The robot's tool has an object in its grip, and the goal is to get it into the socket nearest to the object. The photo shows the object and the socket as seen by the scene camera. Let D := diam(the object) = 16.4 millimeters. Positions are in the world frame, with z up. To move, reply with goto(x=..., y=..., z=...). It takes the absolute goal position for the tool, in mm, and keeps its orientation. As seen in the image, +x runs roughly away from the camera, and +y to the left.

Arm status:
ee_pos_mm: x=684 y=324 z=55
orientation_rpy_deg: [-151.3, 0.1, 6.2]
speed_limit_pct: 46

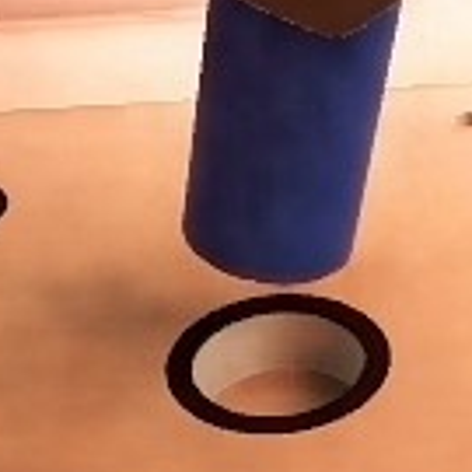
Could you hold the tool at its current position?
goto(x=684, y=324, z=55)
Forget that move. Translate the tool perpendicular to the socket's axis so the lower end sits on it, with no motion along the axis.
goto(x=681, y=324, z=55)
